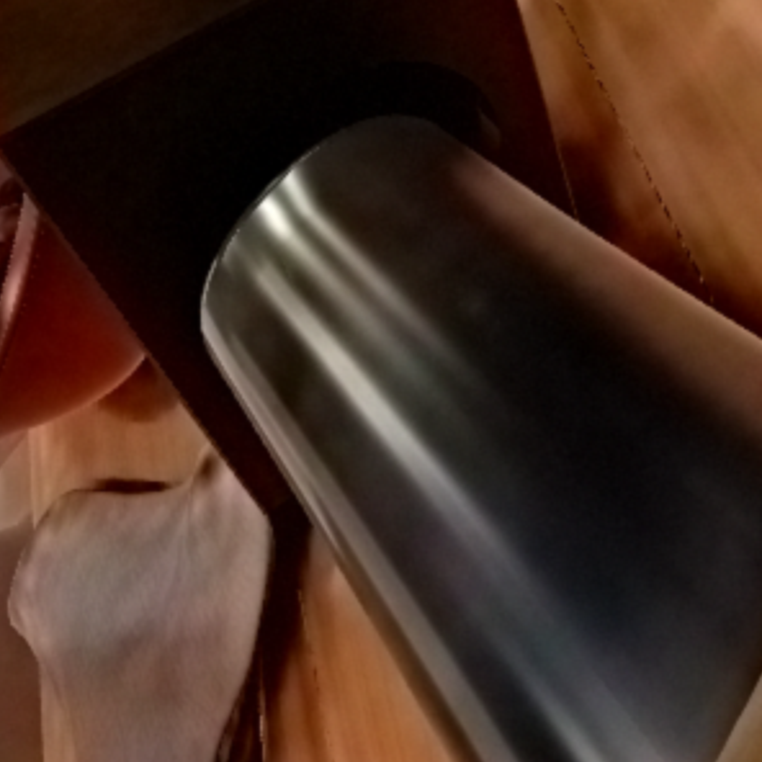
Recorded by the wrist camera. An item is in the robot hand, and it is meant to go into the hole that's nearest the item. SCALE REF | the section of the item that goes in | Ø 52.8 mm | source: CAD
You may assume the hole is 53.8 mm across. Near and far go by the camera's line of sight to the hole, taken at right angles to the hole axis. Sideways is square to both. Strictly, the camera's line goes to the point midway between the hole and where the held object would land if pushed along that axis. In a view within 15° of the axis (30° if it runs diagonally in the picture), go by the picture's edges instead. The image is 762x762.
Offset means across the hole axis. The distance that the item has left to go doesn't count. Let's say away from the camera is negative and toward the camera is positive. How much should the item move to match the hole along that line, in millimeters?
-6 mm
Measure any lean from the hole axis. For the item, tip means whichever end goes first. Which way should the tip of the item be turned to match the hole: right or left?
Right
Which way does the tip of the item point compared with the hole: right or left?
Left
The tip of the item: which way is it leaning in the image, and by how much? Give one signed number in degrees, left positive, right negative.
9°
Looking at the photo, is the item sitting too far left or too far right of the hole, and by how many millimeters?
Too far left, 8 mm
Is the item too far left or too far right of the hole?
left
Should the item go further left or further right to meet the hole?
right
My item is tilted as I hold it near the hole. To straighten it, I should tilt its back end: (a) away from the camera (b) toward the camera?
b
